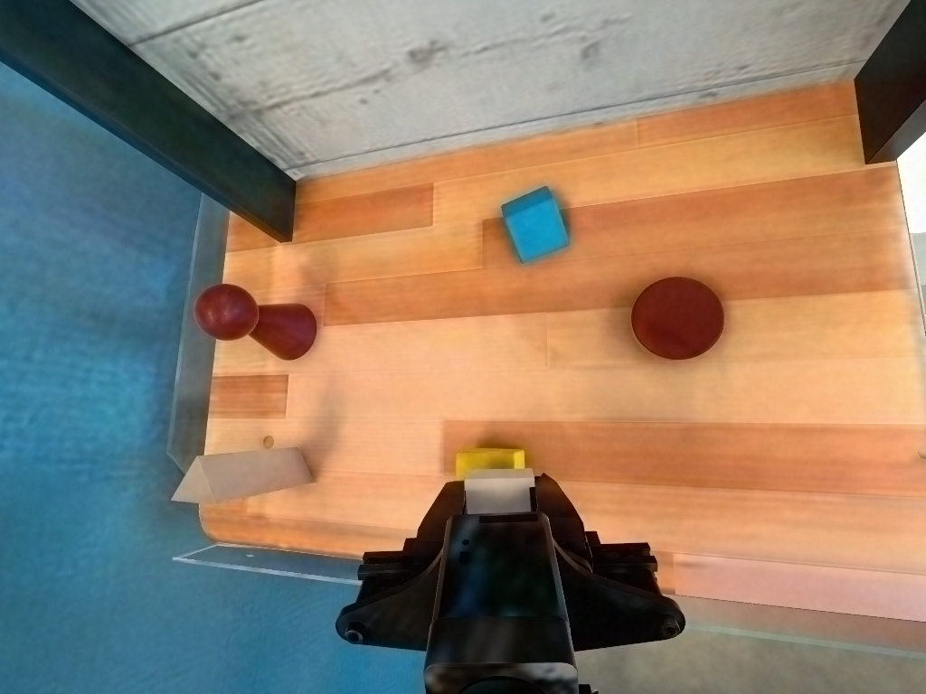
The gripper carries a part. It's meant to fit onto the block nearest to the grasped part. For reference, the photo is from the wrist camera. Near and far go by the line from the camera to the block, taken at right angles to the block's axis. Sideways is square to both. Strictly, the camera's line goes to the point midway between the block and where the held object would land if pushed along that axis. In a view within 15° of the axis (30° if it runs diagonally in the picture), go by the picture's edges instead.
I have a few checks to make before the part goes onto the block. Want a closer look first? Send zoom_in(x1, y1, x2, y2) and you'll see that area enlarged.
zoom_in(410, 410, 600, 600)
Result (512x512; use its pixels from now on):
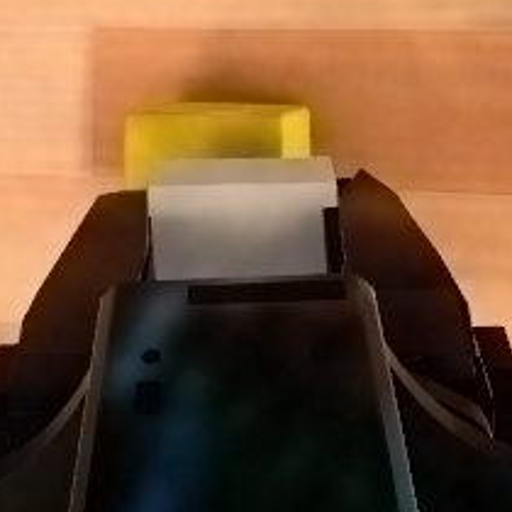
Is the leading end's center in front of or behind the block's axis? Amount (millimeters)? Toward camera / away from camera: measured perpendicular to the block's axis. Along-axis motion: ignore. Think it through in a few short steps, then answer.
Leading end at (244, 246), block at (200, 197)
Gap along the axis ≈ 12.0 mm
Pushed straight on, it lands at (259, 234)
Its miss has a component of 32.4 px toward the viewer
Scale that way ≈ 5.53 px/mm
Offset = 32.4 / 5.53 = 5.9 mm
So: in front, 5.9 mm
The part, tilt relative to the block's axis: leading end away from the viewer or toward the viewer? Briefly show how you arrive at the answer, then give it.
Leading end at (244, 246)
10 mm back along its center line: (245, 268)
If it were straight, that would be at (230, 257)
The difference has a component of 6.0 px toward the viewer
At about 6.2 px/mm, that's 6.0 / 6.2 = 1.0 mm
Its rear end leans asin(1.0 / 10) = 6° that way, so its leading end points away from the viewer
So: away
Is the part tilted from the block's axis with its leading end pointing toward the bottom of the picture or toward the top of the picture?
up
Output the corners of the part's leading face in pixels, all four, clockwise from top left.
(153, 159), (329, 156), (337, 334), (160, 335)
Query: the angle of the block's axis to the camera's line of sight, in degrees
16 degrees
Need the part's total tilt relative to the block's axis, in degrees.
16 degrees
